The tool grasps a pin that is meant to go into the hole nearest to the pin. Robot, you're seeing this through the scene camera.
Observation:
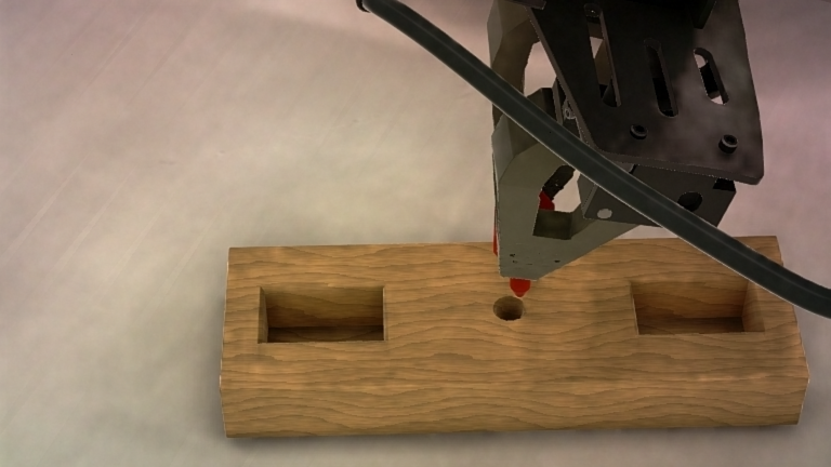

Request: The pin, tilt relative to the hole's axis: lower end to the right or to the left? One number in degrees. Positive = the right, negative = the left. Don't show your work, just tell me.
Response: 0
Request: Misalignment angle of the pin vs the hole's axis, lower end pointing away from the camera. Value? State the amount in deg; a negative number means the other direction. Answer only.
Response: 3
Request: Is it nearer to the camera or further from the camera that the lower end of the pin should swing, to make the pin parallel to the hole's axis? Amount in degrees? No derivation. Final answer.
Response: Nearer, 3 degrees
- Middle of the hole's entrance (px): (509, 308)
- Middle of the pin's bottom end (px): (519, 294)
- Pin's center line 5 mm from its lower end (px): (520, 284)
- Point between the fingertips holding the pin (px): (517, 242)
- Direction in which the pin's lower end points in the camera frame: [0.01, 0.65, 0.76]
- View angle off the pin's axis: 39 degrees
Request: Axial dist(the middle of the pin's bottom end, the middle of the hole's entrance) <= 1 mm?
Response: No
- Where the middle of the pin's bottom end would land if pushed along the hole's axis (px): (518, 308)
